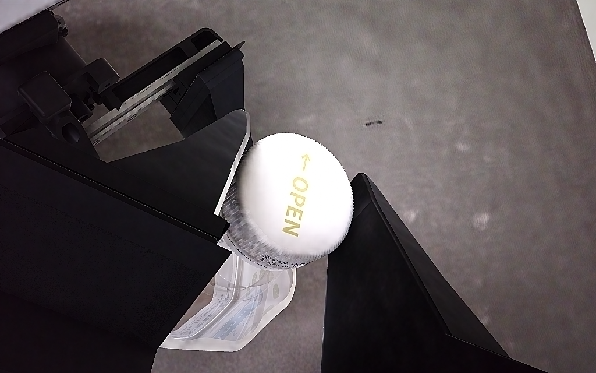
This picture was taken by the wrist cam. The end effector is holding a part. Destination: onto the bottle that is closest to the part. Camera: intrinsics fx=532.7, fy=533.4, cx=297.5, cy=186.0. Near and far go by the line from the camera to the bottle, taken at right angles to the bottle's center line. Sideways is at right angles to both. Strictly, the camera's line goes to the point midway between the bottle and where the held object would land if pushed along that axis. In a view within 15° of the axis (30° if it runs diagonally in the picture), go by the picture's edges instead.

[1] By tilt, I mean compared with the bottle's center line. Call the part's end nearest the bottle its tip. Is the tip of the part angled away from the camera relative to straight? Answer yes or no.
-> no
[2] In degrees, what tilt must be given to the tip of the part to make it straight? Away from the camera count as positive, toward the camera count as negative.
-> +7°
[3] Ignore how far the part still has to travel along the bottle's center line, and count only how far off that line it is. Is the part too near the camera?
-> No
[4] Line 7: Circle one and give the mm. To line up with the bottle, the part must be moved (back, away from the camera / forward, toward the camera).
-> Forward, toward the camera, 6 mm
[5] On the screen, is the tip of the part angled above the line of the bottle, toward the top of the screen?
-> No
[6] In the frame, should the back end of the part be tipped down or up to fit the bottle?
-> down
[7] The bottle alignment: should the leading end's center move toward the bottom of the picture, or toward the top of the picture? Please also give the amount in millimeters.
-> Down, 4 mm
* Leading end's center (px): [271, 210]
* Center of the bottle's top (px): [250, 237]
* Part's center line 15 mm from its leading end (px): [299, 193]
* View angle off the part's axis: 29 degrees
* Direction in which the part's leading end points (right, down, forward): [-0.46, 0.30, 0.84]
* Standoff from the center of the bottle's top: 5 mm
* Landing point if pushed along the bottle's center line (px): [264, 214]
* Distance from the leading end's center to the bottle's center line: 7 mm
